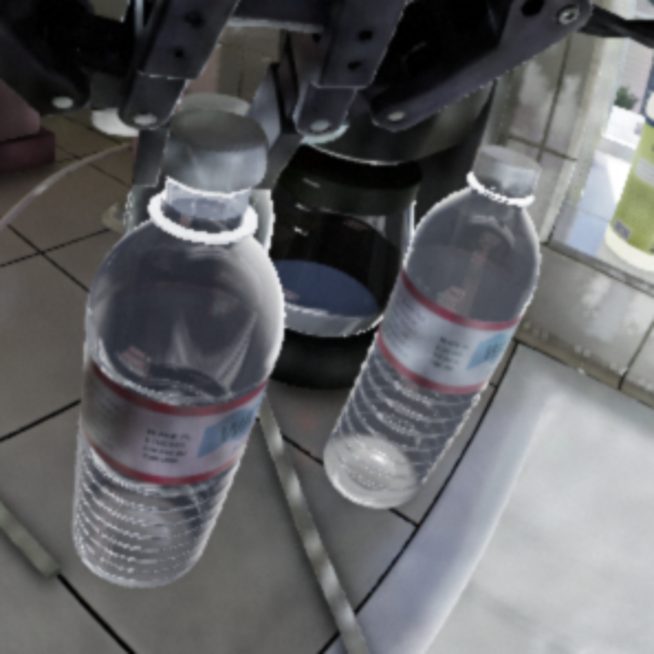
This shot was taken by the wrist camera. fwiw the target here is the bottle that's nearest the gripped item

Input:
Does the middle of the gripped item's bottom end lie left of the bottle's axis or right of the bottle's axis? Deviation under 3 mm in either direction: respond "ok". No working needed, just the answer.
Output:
ok

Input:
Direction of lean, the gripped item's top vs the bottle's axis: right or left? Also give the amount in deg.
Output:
0°

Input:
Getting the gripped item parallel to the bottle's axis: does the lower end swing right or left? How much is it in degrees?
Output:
0°

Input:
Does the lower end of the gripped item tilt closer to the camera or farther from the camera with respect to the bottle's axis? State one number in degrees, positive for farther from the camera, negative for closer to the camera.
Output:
6

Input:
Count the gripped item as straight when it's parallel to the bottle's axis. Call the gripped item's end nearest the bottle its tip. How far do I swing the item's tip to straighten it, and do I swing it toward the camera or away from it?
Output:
6°, toward the camera

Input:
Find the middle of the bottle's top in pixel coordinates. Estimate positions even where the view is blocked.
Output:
(208, 177)

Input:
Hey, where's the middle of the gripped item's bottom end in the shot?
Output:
(211, 165)

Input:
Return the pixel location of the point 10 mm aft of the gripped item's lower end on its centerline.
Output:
(215, 132)

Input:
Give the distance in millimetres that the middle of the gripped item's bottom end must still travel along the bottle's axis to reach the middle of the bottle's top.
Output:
4 mm

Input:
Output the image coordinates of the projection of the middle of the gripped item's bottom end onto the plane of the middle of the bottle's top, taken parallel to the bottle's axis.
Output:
(209, 178)

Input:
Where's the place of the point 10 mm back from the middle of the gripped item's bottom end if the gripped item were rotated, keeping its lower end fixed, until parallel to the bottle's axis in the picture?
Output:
(216, 131)
